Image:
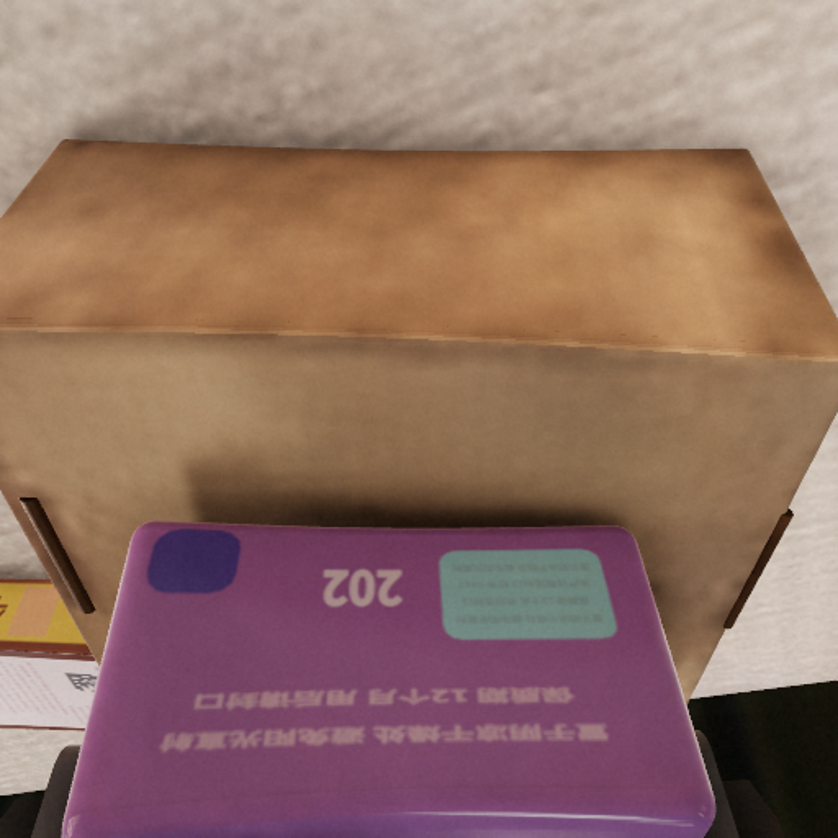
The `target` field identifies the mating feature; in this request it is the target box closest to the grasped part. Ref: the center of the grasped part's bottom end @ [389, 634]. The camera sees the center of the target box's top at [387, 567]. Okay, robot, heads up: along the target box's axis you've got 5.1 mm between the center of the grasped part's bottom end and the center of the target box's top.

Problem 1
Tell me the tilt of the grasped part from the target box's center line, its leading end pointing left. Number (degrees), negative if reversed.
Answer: 5
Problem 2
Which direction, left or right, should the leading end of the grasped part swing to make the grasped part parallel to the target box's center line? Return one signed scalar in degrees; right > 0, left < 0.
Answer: 5
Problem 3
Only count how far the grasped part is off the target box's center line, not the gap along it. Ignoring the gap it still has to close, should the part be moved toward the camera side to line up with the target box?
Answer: Yes
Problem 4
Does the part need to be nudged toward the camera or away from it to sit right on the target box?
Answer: Toward it
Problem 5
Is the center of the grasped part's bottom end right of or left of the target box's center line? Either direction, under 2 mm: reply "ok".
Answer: ok
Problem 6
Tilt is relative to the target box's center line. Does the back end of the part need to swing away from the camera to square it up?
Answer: Yes
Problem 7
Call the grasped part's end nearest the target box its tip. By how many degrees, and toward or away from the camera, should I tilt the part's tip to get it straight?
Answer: 3 degrees, toward the camera.
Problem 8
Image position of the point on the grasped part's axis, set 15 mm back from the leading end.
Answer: [389, 722]
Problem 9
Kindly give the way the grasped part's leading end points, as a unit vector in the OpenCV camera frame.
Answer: [-0.03, -0.67, 0.74]
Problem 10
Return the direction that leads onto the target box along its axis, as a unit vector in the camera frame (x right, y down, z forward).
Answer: [0.06, -0.70, 0.71]
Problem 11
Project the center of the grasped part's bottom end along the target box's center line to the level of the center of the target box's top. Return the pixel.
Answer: [392, 606]
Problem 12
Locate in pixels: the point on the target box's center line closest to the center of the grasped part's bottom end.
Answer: [384, 596]
